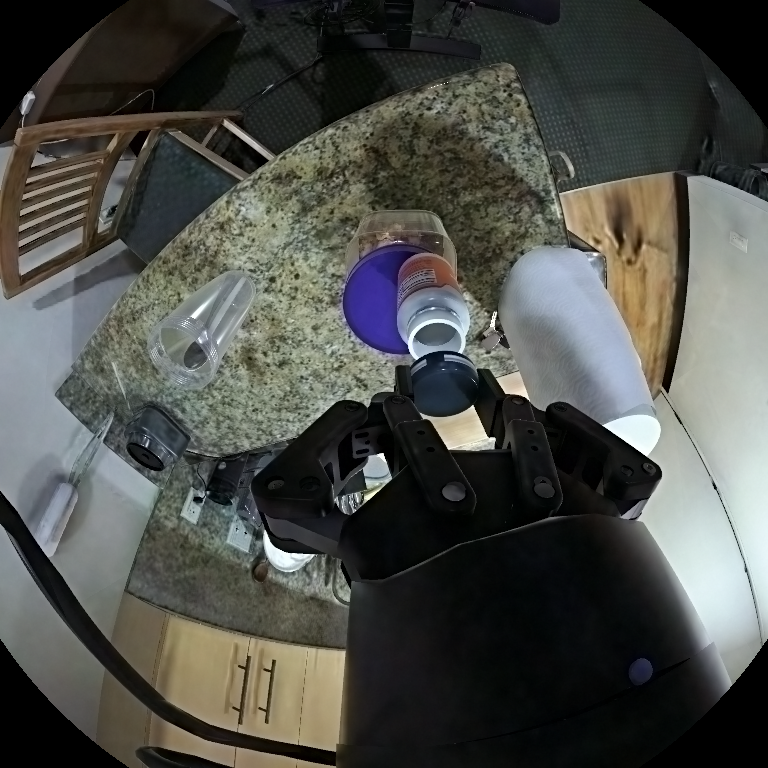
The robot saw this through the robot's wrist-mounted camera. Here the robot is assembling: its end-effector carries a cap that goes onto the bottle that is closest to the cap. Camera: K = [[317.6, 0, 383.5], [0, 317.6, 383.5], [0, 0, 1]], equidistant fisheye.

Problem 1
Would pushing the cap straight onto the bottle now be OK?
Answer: Not yet. Swing the cap's back end 5° closer to the camera, pivoting on its leading end. Then guide it straight on.
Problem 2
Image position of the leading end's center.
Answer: (441, 376)
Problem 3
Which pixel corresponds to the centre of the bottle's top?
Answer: (437, 343)
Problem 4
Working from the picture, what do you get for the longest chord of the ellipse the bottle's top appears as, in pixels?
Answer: 58
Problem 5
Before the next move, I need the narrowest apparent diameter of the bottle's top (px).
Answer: 47
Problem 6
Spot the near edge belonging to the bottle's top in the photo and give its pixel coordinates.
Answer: (433, 319)
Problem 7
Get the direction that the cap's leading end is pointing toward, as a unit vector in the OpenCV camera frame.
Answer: [0.02, -0.73, 0.68]
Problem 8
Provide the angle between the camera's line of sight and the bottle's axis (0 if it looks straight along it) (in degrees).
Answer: 36
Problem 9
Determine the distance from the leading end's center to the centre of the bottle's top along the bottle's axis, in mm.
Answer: 31.3
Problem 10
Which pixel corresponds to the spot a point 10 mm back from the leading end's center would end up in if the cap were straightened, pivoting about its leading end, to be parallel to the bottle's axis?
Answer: (443, 389)
